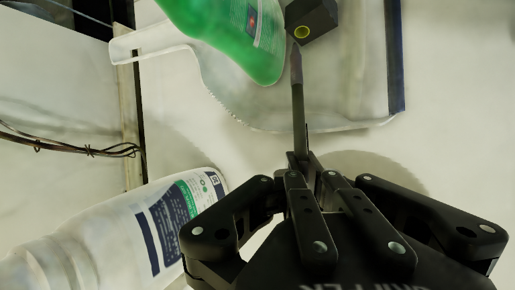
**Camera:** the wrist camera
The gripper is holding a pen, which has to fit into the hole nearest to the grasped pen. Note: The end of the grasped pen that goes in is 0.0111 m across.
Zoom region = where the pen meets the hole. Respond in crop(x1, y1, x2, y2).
crop(250, 10, 350, 110)
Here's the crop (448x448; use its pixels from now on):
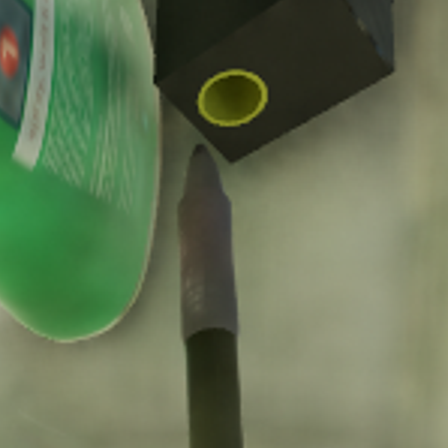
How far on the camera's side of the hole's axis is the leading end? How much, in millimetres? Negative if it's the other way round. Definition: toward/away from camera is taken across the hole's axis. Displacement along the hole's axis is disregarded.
2
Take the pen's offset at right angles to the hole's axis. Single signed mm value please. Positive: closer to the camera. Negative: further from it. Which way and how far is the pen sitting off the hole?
2
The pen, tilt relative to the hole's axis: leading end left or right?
Left
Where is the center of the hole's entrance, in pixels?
(232, 99)
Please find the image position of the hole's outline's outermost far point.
(231, 122)
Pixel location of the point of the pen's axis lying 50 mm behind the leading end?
(211, 353)
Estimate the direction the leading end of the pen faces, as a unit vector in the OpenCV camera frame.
[0.02, -0.94, 0.33]
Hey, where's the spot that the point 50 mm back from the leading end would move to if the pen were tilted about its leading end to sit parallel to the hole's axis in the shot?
(194, 357)
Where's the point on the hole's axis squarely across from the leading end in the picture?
(231, 153)
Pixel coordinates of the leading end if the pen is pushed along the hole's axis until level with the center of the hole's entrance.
(201, 94)
